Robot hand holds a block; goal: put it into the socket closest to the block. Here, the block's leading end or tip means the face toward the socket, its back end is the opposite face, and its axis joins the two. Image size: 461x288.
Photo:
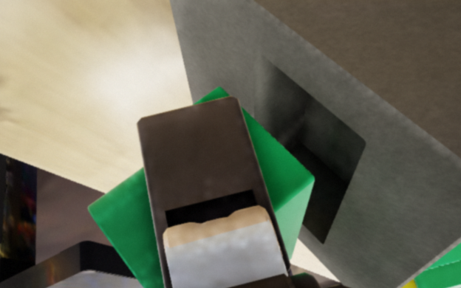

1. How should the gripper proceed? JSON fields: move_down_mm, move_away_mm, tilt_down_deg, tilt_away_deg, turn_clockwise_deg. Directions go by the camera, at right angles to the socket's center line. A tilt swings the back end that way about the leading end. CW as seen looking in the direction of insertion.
{"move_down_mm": 0.4, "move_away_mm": 3.1, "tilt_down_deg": 0, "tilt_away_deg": -1, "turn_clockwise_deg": -1}
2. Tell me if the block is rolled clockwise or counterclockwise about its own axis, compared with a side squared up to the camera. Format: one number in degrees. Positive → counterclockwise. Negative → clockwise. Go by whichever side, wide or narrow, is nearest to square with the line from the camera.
18.1
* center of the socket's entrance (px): [294, 164]
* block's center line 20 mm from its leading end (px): [206, 232]
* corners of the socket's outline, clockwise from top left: [252, 47], [367, 141], [323, 245], [255, 176]
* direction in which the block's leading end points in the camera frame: [0.77, -0.59, 0.23]
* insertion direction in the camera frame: [0.77, -0.59, 0.25]
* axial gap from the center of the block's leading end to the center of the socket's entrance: 13.4 mm
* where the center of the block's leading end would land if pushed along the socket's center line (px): [296, 160]
